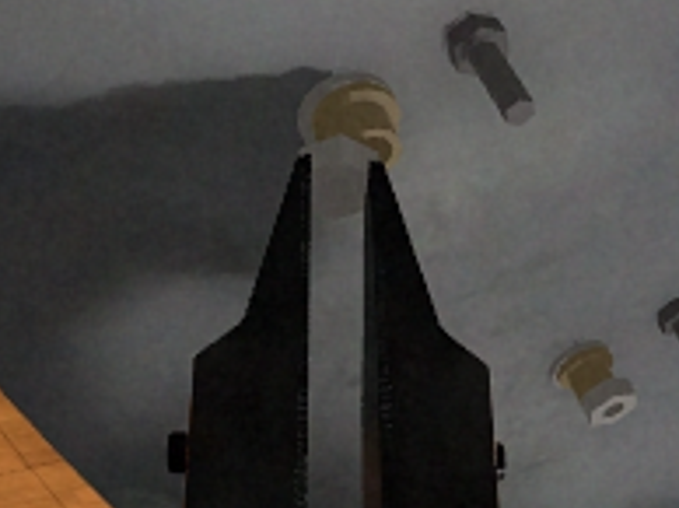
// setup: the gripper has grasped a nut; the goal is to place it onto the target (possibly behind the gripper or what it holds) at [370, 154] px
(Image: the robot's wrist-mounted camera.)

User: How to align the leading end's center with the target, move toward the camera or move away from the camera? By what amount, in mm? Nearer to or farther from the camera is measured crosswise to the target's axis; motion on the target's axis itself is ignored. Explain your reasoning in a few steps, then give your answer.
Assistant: Leading end at (337, 165), target at (370, 154)
Gap along the axis ≈ 2.9 mm
Pushed straight on, it lands at (332, 152)
Its miss has a component of 16.0 px toward the camera
Scale that way ≈ 4.83 px/mm
Offset = 16.0 / 4.83 = 3.3 mm
Answer: away, 3.3 mm
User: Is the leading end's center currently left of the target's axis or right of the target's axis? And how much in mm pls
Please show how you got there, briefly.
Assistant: Leading end at (337, 165), target at (370, 154)
Gap along the axis ≈ 2.9 mm
Pushed straight on, it lands at (332, 152)
Its miss has a component of 34.1 px left
Scale that way ≈ 6.75 px/mm
Offset = 34.1 / 6.75 = 5.1 mm
Answer: left, 5.1 mm
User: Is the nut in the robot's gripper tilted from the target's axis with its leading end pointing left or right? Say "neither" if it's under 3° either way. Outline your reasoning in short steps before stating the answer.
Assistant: Leading end at (337, 165)
10 mm back along its center line: (338, 218)
If it were straight, that would be at (355, 212)
The difference has a component of 18.5 px left
At about 7.27 px/mm, that's 18.5 / 7.27 = 2.5 mm
Its rear end leans asin(2.5 / 10) = 14° that way, so its leading end points right
Answer: right
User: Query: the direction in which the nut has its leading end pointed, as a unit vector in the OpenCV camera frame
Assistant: [-0.03, -0.62, 0.79]
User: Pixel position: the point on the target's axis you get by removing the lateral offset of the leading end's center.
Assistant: (375, 167)
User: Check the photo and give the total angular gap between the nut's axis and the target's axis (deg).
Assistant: 15°
